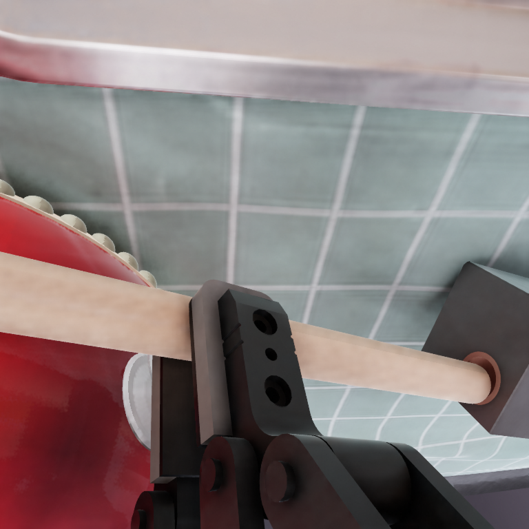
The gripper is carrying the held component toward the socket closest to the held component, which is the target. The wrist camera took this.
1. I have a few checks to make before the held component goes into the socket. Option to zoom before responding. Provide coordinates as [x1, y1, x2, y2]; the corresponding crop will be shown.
[329, 300, 529, 500]
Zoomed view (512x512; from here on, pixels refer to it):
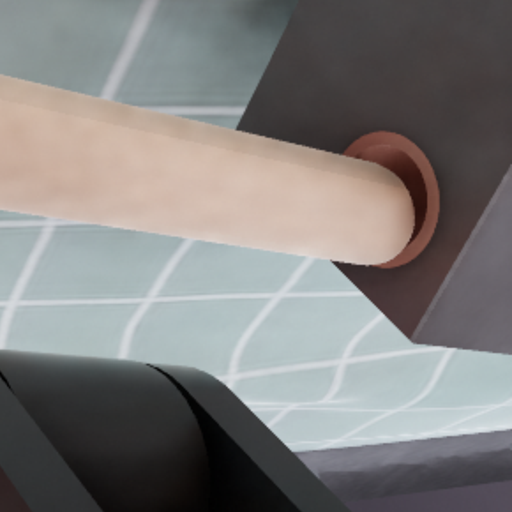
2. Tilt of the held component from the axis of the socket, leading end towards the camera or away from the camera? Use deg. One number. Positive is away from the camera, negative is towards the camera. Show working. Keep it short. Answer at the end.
Leading end at [374, 214]
50 mm back along its center line: [160, 172]
If it were straight, that would be at [107, 170]
The difference has a component of 46.1 px towards the camera
At about 4.55 px/mm, that's 46.1 / 4.55 = 10.1 mm
Its tail end leans asin(10.1 / 50) = 12° that way, so its leading end points away from the camera
So: 12
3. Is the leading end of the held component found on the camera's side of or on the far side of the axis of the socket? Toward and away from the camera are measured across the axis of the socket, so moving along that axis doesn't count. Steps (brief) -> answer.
Leading end at [374, 214], socket at [381, 198]
Gap along the axis ≈ 2.0 mm
Pushed straight in, it lands at [384, 216]
Its miss has a component of 3.8 px towards the camera
Scale that way ≈ 5.29 px/mm
Offset = 3.8 / 5.29 = 0.7 mm
So: camera's side
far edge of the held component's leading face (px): [332, 207]
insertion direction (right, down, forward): [0.91, 0.22, 0.34]
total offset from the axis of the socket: 2.7 mm
